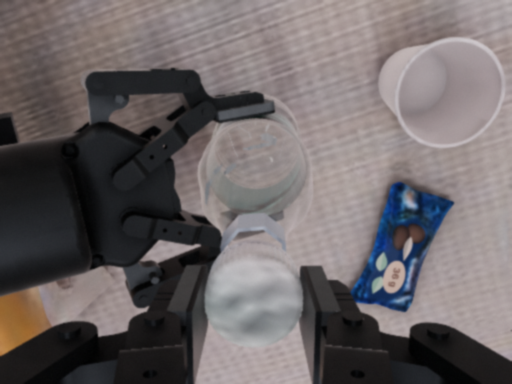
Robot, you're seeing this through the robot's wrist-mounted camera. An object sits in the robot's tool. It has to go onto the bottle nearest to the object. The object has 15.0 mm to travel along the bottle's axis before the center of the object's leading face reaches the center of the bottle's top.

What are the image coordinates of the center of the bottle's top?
(253, 257)
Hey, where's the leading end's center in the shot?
(253, 282)
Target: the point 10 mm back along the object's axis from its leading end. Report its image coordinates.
(253, 294)
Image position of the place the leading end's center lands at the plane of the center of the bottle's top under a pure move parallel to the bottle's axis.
(254, 262)
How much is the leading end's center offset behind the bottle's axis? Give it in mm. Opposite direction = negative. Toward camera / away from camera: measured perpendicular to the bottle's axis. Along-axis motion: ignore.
2.2
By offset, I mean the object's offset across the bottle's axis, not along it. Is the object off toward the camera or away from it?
away
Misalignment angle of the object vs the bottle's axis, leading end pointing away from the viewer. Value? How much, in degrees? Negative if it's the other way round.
8
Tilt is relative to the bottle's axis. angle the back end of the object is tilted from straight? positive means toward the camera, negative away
+8°
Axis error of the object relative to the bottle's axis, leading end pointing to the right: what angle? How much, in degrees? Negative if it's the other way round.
0
